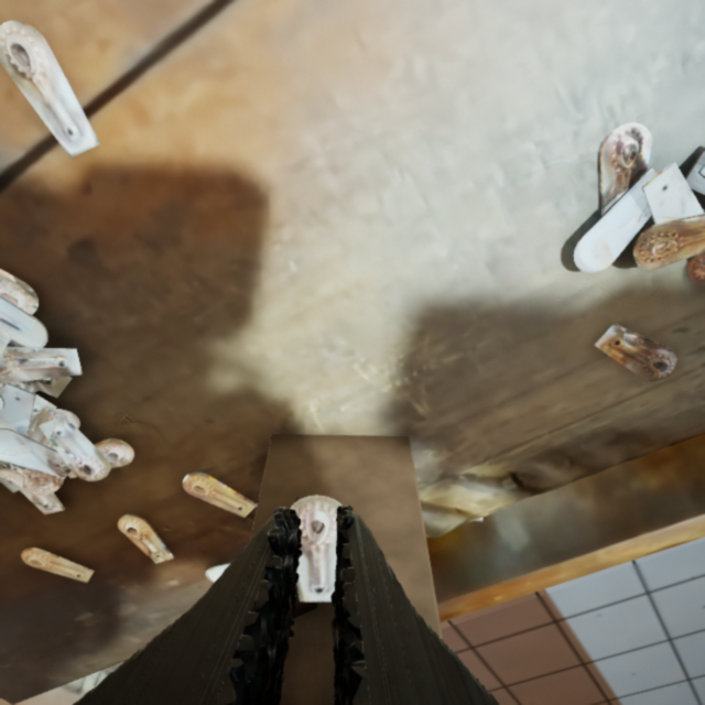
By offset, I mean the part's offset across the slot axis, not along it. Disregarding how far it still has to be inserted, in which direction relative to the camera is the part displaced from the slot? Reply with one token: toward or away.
toward

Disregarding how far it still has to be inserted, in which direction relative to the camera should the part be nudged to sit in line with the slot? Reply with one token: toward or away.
away

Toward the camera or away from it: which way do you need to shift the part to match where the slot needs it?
Away

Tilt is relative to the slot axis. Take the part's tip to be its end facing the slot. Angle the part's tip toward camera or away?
away

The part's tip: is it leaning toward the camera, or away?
toward

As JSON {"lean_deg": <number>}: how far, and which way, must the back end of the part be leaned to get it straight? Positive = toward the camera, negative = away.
{"lean_deg": 6}

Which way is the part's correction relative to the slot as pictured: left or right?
Left

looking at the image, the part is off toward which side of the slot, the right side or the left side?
the right side
